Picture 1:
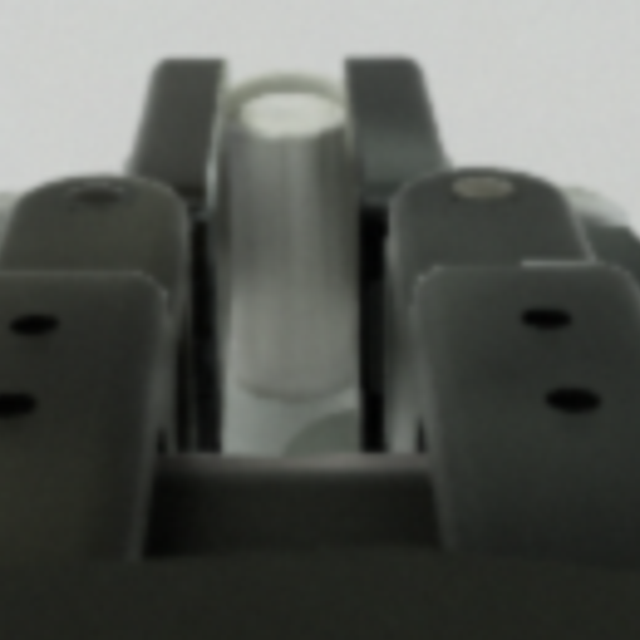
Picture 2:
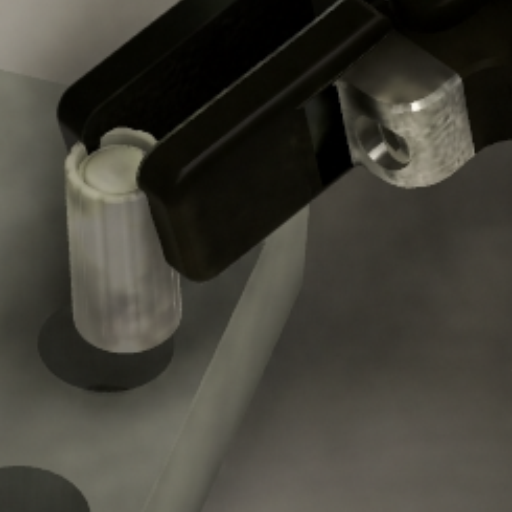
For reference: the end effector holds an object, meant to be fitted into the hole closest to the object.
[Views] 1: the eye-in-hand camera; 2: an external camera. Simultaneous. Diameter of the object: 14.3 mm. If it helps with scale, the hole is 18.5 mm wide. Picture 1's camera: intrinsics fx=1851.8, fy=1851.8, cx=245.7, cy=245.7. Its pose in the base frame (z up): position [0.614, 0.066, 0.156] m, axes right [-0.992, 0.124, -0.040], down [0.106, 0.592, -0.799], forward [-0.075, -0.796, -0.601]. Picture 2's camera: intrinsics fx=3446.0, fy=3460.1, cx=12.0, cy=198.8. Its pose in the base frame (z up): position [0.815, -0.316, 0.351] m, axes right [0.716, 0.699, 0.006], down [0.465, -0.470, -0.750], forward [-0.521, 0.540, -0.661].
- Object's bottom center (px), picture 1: (296, 360)
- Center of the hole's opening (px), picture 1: (372, 470)
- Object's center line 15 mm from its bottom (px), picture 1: (291, 226)
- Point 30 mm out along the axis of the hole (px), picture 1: (372, 226)
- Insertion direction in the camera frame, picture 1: [0.04, 0.80, 0.60]
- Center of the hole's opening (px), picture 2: (105, 343)
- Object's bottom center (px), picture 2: (127, 314)
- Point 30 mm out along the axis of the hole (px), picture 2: (111, 176)
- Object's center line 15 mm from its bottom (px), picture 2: (122, 234)
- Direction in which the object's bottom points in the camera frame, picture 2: [0.07, 0.70, 0.71]
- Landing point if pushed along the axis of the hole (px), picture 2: (124, 381)
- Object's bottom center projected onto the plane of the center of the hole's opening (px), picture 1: (299, 454)
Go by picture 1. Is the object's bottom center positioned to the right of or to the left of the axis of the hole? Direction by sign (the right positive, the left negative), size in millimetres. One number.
-7.2
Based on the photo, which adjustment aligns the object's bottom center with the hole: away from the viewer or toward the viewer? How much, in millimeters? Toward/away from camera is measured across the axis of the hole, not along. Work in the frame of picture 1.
2.5 mm toward
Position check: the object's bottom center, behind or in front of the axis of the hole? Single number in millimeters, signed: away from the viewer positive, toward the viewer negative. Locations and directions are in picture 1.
+2.5
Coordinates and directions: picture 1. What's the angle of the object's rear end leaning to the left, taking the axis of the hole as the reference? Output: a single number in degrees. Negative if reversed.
0
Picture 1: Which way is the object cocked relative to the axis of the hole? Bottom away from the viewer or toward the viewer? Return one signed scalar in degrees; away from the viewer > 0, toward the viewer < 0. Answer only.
-6
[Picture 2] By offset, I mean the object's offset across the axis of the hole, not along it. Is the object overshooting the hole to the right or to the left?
right
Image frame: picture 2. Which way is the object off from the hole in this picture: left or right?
right
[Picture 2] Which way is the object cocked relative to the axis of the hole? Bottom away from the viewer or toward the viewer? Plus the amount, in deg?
4° away
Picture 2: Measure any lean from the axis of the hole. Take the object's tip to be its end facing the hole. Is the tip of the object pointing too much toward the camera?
No
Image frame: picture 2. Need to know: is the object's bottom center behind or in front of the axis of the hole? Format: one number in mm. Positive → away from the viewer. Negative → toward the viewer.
-7.1
